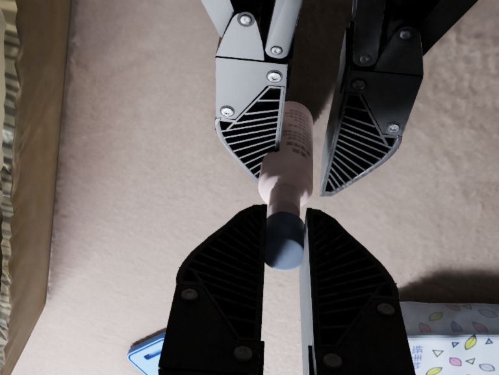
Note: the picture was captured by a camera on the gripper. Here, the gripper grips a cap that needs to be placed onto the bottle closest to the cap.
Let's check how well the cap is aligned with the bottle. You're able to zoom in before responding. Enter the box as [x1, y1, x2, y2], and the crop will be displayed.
[230, 180, 330, 280]
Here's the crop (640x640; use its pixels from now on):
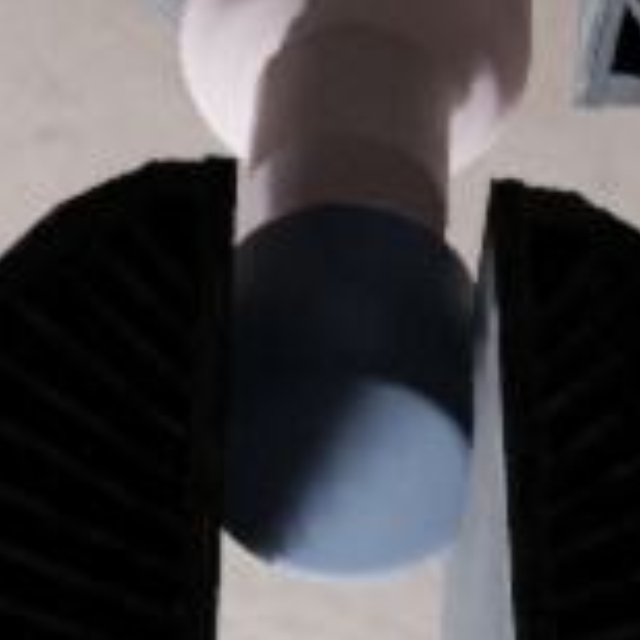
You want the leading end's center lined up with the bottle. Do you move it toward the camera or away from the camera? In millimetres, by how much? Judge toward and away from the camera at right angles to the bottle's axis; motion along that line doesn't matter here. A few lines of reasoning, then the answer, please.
Leading end at (343, 306), bottle at (343, 218)
Gap along the axis ≈ 2.9 mm
Pushed straight on, it lands at (345, 274)
Its miss has a component of 55.4 px away from the camera
Scale that way ≈ 14.49 px/mm
Offset = 55.4 / 14.49 = 3.8 mm
Answer: 3.8 mm toward
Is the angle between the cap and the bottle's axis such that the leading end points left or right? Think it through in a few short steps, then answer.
Leading end at (343, 306)
10 mm back along its center line: (342, 418)
If it were straight, that would be at (336, 419)
The difference has a component of 6.3 px right
At about 18.88 px/mm, that's 6.3 / 18.88 = 0.3 mm
Its back end leans asin(0.3 / 10) = 2° that way, so its leading end points left
Answer: left
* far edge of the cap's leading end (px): (336, 414)
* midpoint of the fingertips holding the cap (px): (342, 363)
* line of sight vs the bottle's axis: 36°
